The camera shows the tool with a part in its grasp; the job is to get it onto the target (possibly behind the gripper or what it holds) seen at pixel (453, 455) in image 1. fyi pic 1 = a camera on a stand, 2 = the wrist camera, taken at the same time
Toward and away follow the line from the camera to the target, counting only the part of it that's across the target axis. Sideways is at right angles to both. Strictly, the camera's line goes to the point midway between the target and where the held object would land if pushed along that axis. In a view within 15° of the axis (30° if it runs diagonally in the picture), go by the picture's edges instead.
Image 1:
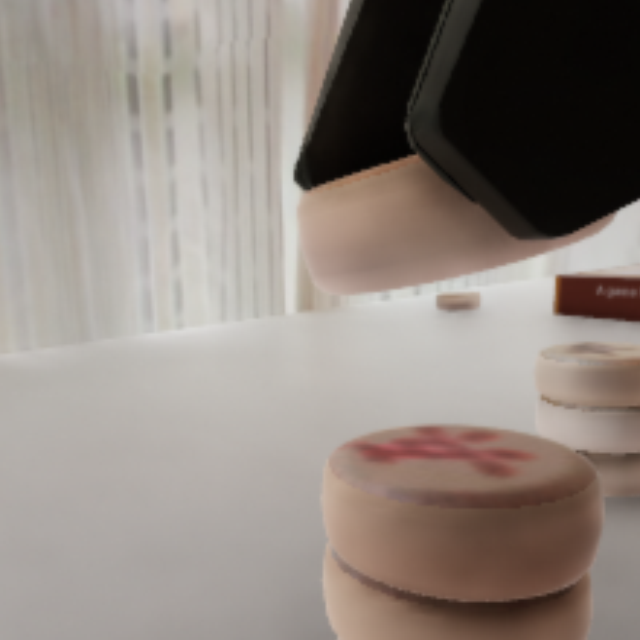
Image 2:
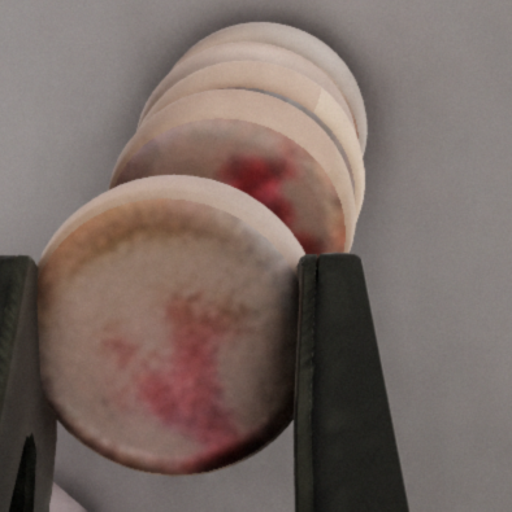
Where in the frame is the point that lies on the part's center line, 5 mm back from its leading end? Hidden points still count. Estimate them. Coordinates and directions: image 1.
(445, 207)
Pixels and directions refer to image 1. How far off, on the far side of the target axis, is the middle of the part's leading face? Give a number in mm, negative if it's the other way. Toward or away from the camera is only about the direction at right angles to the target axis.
-2.1
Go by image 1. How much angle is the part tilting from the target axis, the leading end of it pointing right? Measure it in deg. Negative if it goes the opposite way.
11
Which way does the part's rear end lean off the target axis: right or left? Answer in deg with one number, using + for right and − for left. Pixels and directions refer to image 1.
-11
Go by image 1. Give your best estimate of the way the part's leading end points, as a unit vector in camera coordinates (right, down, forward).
[0.27, 0.94, 0.20]
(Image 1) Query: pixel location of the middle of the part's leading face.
(455, 261)
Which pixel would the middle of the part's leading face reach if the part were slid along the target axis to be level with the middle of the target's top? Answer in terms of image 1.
(453, 462)
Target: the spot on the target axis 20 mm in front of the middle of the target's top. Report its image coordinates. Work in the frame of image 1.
(456, 257)
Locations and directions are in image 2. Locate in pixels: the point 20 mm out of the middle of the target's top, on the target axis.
(199, 319)
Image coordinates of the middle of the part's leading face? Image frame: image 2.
(179, 308)
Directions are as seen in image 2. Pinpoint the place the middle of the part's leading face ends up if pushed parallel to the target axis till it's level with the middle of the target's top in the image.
(205, 223)
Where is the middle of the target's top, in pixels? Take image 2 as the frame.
(224, 232)
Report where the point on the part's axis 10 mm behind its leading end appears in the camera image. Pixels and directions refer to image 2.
(167, 340)
